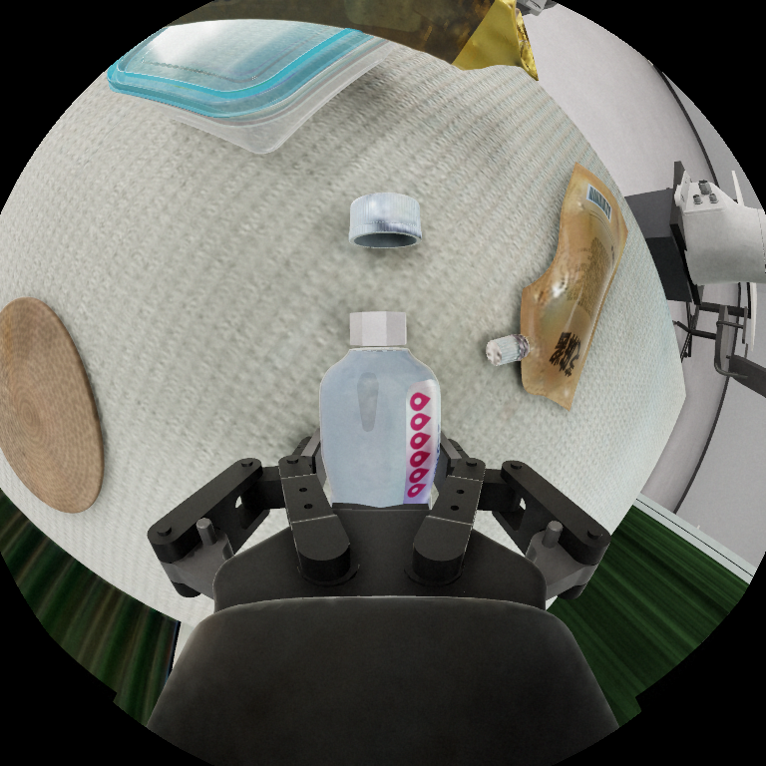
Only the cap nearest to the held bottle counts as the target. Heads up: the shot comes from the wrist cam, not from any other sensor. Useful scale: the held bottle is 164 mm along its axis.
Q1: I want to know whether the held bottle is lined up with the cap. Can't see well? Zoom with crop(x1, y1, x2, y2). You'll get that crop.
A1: crop(210, 190, 560, 540)
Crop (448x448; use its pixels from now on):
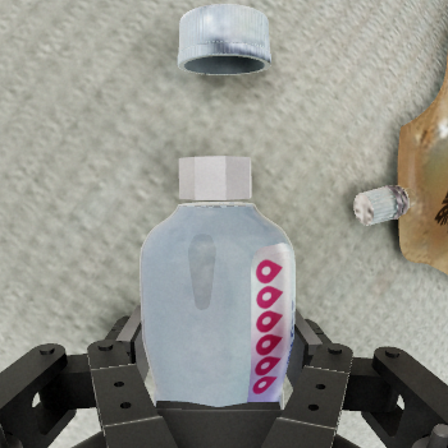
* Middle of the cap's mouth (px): (224, 65)
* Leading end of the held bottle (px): (215, 157)
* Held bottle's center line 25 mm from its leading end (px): (216, 229)
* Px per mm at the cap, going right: 3.1
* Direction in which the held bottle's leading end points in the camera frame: [0.00, -0.98, -0.20]
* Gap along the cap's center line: 31.3 mm
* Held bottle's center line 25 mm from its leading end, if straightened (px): (216, 229)
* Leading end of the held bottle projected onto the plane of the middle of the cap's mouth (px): (215, 68)
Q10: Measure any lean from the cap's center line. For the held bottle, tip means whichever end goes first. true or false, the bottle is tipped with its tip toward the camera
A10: false
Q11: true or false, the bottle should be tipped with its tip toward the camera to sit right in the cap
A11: true
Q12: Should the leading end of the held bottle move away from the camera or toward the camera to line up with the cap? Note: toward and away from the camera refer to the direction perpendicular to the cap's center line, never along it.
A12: Toward
